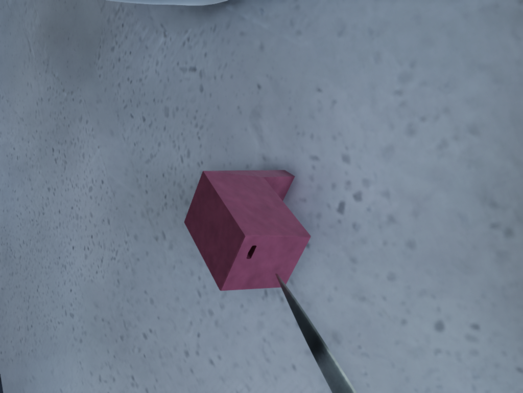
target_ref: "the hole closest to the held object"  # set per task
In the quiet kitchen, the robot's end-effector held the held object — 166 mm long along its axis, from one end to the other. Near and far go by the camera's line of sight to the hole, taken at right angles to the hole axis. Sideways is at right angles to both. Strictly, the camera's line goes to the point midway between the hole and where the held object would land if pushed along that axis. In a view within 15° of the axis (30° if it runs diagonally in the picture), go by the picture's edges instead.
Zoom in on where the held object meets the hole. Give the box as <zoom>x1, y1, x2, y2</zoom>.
<zoom>220, 230, 350, 360</zoom>
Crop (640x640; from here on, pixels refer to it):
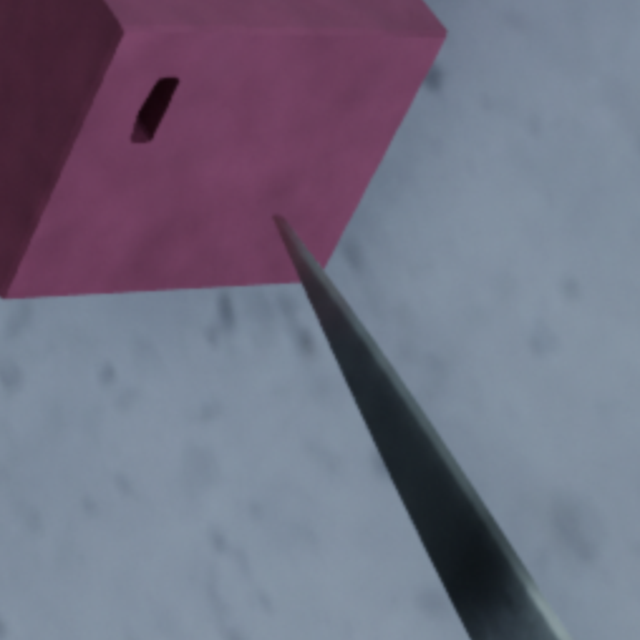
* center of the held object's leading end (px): [277, 214]
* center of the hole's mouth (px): [152, 110]
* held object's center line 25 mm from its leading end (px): [454, 534]
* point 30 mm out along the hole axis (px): [389, 478]
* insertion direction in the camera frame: [-0.43, -0.57, 0.70]
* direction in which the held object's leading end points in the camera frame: [-0.36, -0.58, 0.73]
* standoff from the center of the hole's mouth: 7.1 mm
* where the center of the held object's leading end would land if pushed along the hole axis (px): [226, 139]
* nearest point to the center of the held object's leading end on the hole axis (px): [202, 187]
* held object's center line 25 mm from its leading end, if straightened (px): [486, 527]
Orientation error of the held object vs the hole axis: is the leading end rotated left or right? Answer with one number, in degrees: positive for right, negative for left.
4
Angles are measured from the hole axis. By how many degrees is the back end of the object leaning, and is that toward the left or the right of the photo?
4°, toward the left.
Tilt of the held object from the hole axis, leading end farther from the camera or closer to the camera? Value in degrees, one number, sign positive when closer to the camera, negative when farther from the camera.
-3
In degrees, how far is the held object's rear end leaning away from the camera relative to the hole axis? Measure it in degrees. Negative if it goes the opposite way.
-3
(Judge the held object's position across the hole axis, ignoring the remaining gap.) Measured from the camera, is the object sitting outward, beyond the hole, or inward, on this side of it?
Outward
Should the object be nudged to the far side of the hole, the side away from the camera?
No
